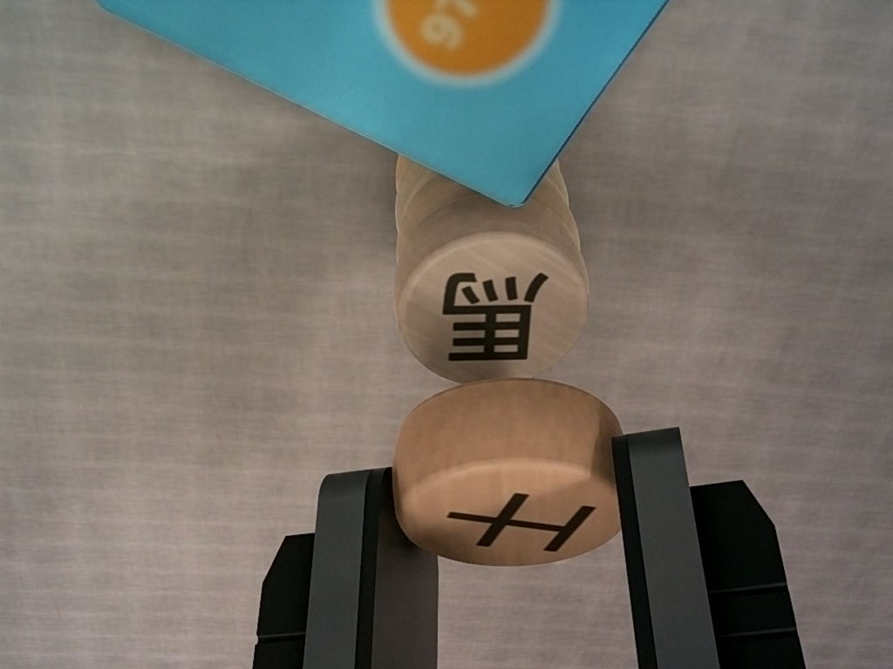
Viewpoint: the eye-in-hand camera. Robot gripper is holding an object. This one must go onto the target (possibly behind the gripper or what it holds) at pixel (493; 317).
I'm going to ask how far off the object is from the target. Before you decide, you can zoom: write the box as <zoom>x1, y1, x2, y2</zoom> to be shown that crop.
<zoom>250, 80, 750, 580</zoom>
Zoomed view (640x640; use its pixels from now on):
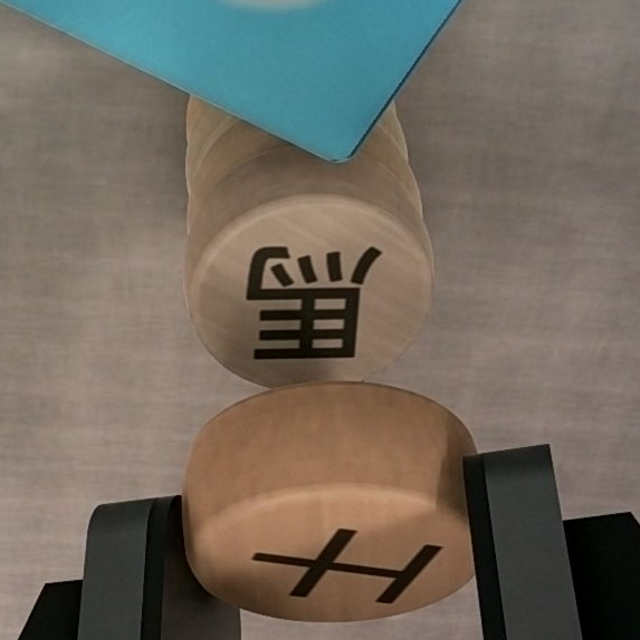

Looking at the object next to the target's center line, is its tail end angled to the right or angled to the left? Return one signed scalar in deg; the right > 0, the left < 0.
-5

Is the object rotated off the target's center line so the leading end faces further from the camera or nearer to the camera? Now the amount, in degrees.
16° nearer

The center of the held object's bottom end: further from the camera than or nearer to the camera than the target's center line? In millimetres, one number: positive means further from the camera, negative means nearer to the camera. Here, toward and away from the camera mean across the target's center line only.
-0.1

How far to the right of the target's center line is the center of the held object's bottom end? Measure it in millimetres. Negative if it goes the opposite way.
-0.2
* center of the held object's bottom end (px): [331, 453]
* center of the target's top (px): [312, 303]
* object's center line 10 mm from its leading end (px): [335, 560]
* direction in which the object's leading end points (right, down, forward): [0.00, -0.81, 0.59]
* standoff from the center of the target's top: 21.5 mm
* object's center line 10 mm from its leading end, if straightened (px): [343, 540]
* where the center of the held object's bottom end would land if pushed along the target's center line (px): [310, 302]
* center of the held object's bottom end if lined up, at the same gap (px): [333, 454]
